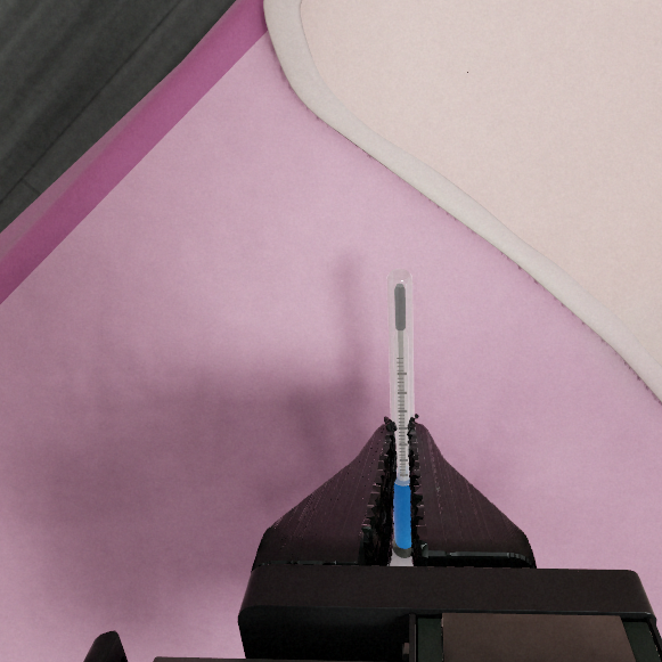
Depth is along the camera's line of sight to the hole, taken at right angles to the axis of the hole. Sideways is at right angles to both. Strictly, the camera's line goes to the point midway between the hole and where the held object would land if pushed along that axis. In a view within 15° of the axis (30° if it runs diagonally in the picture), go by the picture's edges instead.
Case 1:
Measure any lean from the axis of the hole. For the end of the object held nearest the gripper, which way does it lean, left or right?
left
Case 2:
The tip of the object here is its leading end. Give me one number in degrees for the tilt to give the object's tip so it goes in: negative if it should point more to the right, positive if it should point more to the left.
+14°
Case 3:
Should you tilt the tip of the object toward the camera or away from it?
away
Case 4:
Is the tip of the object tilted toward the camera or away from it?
toward
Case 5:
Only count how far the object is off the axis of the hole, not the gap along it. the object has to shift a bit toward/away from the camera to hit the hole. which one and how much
toward, 1.5 mm
